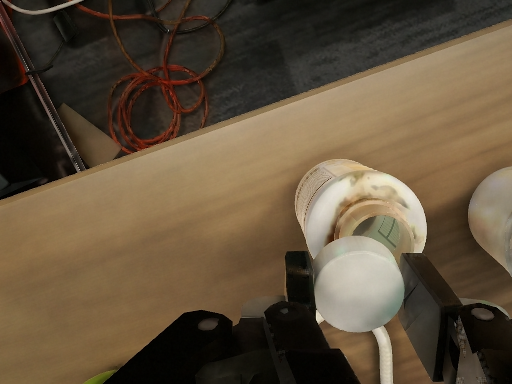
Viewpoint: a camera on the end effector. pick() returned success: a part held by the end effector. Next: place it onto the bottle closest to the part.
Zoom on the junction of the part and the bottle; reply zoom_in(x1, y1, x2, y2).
zoom_in(220, 154, 450, 384)
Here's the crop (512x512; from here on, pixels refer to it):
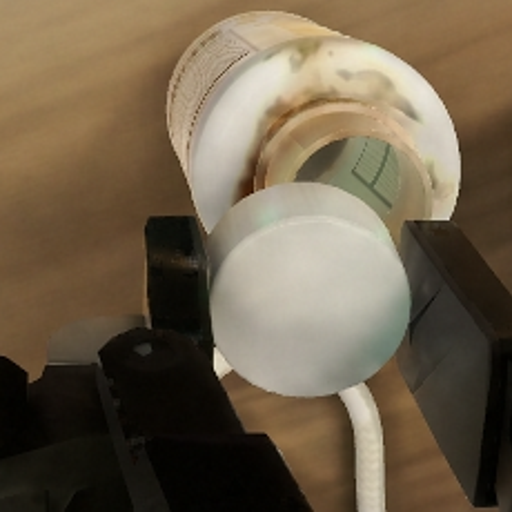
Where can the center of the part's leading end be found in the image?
(297, 271)
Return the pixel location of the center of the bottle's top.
(357, 203)
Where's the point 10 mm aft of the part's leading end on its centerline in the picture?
(308, 306)
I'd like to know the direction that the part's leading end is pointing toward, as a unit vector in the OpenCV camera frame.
[0.03, -0.30, 0.95]
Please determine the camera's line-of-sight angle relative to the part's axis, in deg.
27.4°
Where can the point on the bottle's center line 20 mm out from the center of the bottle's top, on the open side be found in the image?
(391, 240)
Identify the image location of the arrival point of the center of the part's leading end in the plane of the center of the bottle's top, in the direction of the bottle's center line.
(293, 265)
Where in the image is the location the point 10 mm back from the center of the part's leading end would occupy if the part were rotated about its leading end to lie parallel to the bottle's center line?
(309, 293)
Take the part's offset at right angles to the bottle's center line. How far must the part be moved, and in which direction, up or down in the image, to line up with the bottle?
9 mm up
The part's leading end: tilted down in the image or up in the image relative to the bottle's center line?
up
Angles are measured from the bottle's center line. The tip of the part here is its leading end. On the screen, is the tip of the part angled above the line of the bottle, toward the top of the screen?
Yes
